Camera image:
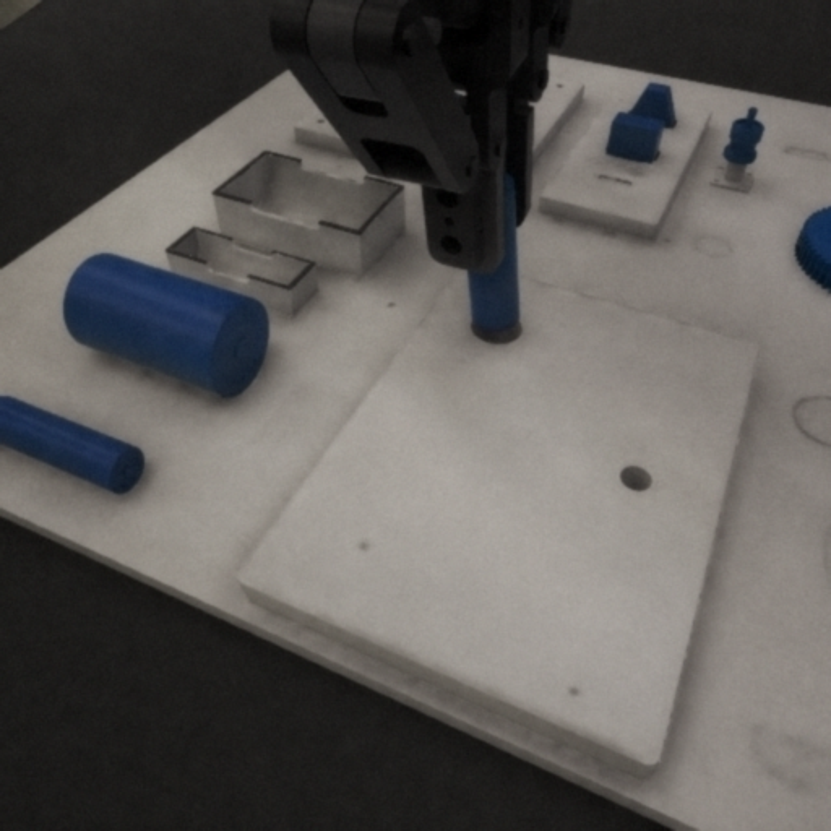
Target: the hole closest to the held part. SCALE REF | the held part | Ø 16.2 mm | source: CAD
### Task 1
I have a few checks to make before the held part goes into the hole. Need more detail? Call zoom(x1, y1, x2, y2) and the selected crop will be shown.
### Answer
zoom(410, 230, 580, 400)
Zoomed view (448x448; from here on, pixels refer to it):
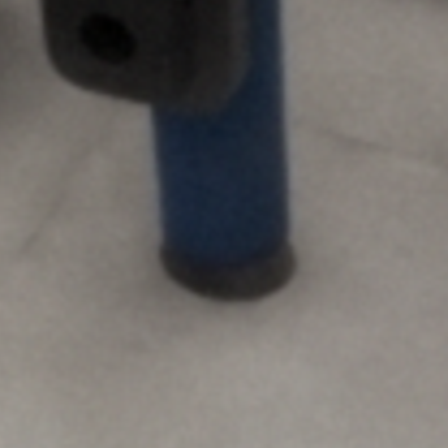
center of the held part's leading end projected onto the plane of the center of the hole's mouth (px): [223, 254]
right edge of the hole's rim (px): [296, 262]
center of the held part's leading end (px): [226, 230]
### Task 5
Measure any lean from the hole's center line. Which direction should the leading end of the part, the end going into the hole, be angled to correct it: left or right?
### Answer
left
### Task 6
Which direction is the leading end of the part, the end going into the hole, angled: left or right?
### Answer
right
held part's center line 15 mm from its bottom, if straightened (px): [236, 131]
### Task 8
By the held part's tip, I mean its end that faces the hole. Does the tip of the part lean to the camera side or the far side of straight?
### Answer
It leans to the far side, by 6°.
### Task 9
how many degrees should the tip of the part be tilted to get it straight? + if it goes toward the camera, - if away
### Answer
+6°
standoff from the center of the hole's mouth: 3.9 mm
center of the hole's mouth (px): [228, 256]
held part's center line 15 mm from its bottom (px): [220, 138]
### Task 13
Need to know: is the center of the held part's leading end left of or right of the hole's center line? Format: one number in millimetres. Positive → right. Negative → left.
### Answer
-0.6
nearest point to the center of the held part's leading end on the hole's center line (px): [230, 232]
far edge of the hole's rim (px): [232, 214]
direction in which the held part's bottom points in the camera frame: [0.12, 0.64, 0.76]
